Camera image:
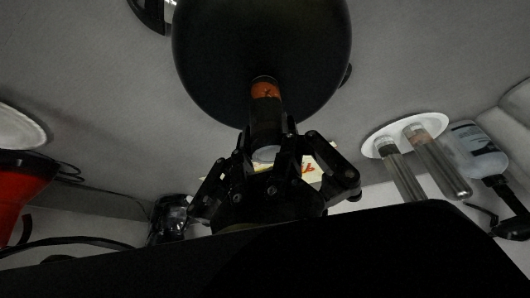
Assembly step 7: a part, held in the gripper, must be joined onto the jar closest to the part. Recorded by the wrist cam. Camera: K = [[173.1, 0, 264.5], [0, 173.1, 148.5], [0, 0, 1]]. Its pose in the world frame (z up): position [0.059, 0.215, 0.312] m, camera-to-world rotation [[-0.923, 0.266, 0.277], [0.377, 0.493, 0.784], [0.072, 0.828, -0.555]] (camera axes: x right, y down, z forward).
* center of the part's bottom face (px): (269, 145)
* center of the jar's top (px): (269, 140)
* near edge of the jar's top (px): (268, 128)
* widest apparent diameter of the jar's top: 38 px
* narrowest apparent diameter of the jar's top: 22 px
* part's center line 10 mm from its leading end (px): (271, 153)
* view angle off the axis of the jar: 54°
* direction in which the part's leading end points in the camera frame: [-0.12, -0.87, 0.48]
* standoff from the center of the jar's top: 4.0 mm
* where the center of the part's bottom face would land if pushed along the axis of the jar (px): (269, 142)
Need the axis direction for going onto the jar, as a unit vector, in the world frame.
[0.00, 0.00, -1.00]
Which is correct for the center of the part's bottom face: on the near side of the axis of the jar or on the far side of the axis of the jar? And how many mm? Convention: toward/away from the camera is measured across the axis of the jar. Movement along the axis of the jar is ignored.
far side, 2.3 mm
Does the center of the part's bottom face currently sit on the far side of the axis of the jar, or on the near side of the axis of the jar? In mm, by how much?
far side, 2.3 mm
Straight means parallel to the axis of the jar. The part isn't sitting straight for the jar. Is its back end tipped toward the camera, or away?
Away
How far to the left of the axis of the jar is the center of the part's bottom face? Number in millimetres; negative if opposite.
0.0
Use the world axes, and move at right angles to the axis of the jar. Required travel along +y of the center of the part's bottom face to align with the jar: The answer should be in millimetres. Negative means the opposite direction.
-2.2
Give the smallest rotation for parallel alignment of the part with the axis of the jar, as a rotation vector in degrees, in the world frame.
[6, 1, 0]
